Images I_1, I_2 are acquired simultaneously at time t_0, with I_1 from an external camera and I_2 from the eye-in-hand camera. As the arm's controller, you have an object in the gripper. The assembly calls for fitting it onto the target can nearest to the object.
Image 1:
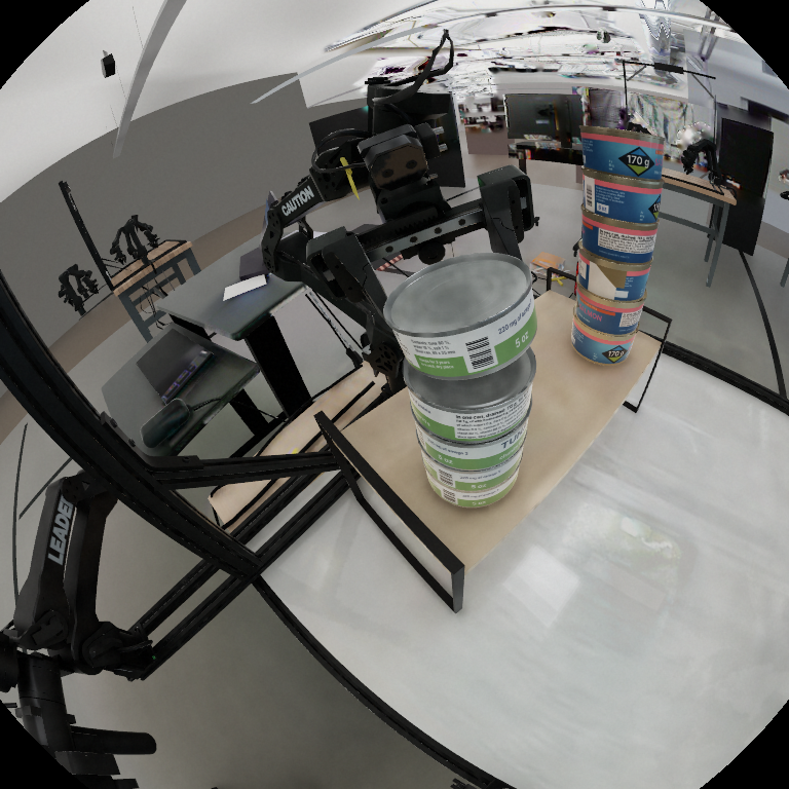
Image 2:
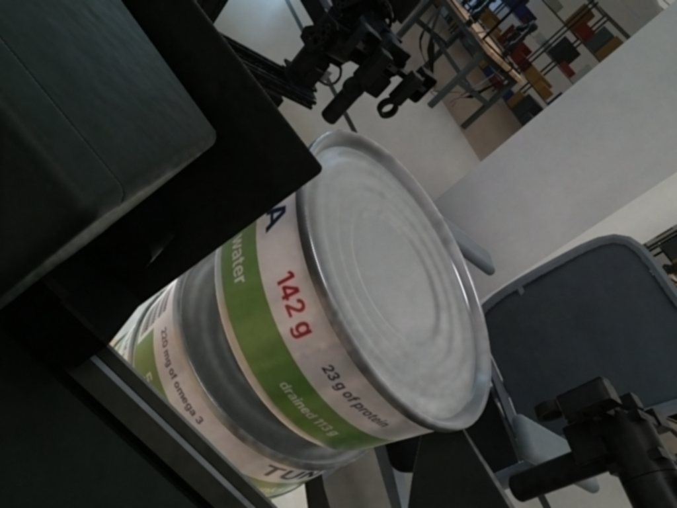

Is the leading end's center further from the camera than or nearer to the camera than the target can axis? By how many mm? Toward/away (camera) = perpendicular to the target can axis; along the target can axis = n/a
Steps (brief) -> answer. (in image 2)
Image 2: leading end at (318,311), target can at (297,334)
Image 1: leading end at (470,335), target can at (468,359)
Let g be the gap along the axis, d the offset away from image 2's camera, and s the offset downward in image 2
s ≈ -1.6 mm
In image 2 it looks 9.4 mm out along the axis: 0.76 g + 0.65 d = 9.4
In image 1 it looks 14.7 mm out along the axis: 0.76 g - 0.64 d + 0.05 s = 14.7
Solving: g = 15.9 mm, d = -4.2 mm
=> Nearer, 4.2 mm
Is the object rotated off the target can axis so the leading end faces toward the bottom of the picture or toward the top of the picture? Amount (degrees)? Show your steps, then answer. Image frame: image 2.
Leading end at (318,311)
30 mm back along its center line: (397,274)
If it were straight, that would be at (385,257)
The difference has a component of 21.0 px toward the bottom of the picture
At about 3.61 px/mm, that's 21.0 / 3.61 = 5.8 mm
Its tail end leans asin(5.8 / 30) = 11° that way, so its leading end points toward the top of the picture
=> Up, 11°
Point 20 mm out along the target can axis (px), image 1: (467,333)
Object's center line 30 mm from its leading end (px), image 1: (457,293)
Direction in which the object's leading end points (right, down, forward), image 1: [0.37, 0.68, 0.63]
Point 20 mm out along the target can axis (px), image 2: (335,303)
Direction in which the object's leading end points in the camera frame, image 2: [-0.76, 0.40, 0.51]
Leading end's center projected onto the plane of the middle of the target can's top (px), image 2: (287,336)
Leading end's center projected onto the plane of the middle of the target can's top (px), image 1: (471,355)
